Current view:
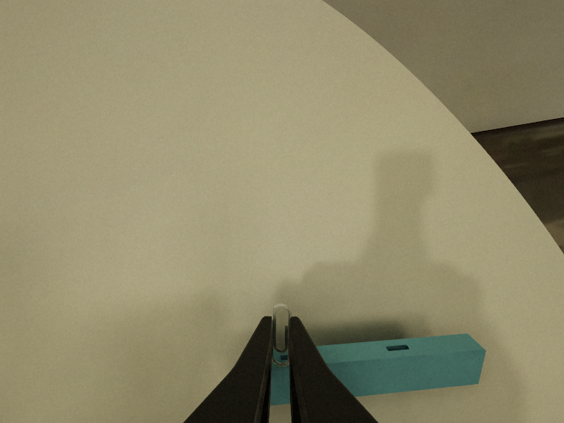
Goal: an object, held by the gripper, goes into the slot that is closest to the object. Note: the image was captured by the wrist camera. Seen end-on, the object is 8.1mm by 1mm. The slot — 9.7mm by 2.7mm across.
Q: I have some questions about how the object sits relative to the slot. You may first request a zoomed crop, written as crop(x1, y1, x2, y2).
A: crop(210, 270, 340, 400)
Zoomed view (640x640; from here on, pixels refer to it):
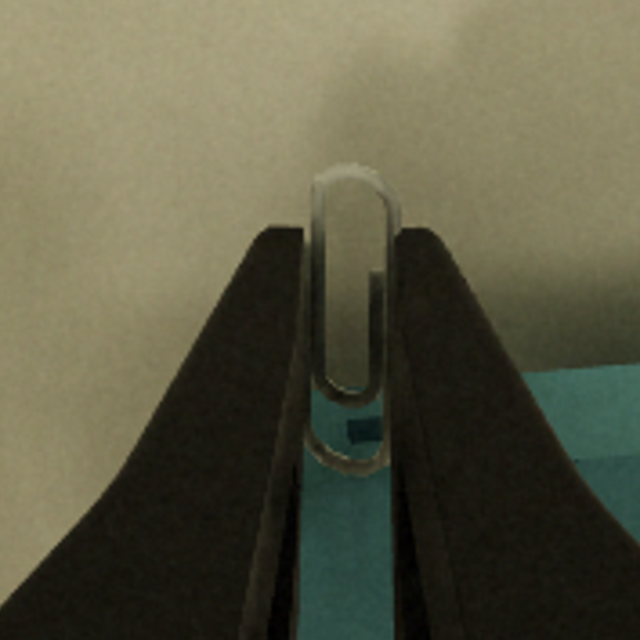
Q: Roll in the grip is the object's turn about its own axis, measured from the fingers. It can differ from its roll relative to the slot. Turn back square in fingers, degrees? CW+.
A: -18°
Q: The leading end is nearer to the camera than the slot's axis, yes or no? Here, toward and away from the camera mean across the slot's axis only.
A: yes
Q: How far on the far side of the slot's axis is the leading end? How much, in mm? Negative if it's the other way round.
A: -6.1
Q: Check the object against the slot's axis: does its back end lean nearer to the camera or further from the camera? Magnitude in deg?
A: nearer, 5 degrees
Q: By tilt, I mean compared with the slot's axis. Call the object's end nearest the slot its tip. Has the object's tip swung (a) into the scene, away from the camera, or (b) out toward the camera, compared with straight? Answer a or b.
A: a
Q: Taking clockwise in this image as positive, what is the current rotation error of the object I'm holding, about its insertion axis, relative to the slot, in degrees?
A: +24°
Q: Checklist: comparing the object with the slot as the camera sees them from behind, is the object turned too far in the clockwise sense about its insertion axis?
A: Yes
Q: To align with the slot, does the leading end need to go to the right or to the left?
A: right
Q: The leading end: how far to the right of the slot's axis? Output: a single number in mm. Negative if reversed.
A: -4.6
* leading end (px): (345, 471)
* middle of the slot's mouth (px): (403, 426)
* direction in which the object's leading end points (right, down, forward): [-0.01, 0.93, 0.35]
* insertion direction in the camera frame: [0.00, 0.96, 0.27]
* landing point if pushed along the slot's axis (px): (345, 484)
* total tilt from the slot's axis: 5 degrees
